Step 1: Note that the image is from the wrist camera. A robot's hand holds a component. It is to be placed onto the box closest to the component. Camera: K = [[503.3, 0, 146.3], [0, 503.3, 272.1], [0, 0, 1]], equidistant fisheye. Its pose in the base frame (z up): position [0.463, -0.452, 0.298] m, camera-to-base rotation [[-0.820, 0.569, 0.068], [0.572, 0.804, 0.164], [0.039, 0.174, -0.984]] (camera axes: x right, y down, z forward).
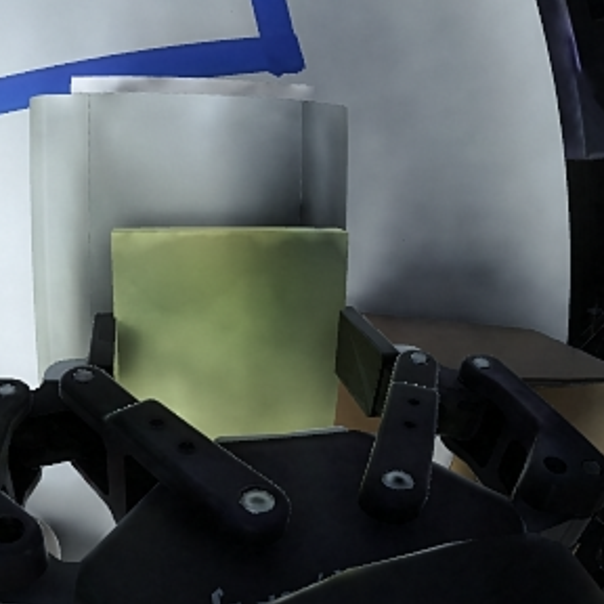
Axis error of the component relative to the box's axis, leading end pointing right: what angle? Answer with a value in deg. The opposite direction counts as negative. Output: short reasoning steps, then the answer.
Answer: Leading end at (229, 338)
10 mm back along its center line: (234, 348)
If it were straight, that would be at (235, 348)
The difference has a component of 0.4 px left
At about 3.02 px/mm, that's 0.4 / 3.02 = 0.1 mm
Its rear end leans asin(0.1 / 10) = 1° that way, so its leading end points right
Answer: 1

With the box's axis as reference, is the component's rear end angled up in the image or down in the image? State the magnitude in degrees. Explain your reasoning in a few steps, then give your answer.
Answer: Leading end at (229, 338)
10 mm back along its center line: (234, 348)
If it were straight, that would be at (235, 348)
The difference has a component of 0.1 px up in the image
At about 2.93 px/mm, that's 0.1 / 2.93 = 0.0 mm
Its rear end leans asin(0.0 / 10) = 0° that way
Answer: 0 degrees

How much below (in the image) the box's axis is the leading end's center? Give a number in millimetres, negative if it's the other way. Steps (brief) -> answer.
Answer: Leading end at (229, 338), box at (195, 254)
Gap along the axis ≈ 4.5 mm
Pushed straight on, it lands at (226, 334)
Its miss has a component of 81.2 px down in the image
Scale that way ≈ 2.86 px/mm
Offset = 81.2 / 2.86 = 28.4 mm
Answer: 28.4

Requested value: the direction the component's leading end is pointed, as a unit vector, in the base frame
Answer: [-0.01, 0.01, -1.00]

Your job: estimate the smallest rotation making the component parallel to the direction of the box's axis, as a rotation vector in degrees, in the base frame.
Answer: [0, -1, 0]

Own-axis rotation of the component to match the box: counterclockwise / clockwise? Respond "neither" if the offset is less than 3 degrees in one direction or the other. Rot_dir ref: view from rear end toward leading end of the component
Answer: neither

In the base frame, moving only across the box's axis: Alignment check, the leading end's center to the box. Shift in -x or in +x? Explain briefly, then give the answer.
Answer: Move right ≈ -11.6 mm, along [-0.82, 0.57, 0.00]
Move down in the image ≈ -28.4 mm, along [0.57, 0.82, 0.00]
x: -11.6 × -0.82 + -28.4 × 0.57 = -6.7 mm
Answer: -x

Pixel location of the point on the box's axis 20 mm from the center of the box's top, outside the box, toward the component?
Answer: (204, 263)

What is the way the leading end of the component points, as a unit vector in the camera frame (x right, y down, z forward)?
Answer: [-0.03, -0.17, 0.98]

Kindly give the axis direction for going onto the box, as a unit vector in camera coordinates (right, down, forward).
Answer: [-0.04, -0.17, 0.98]
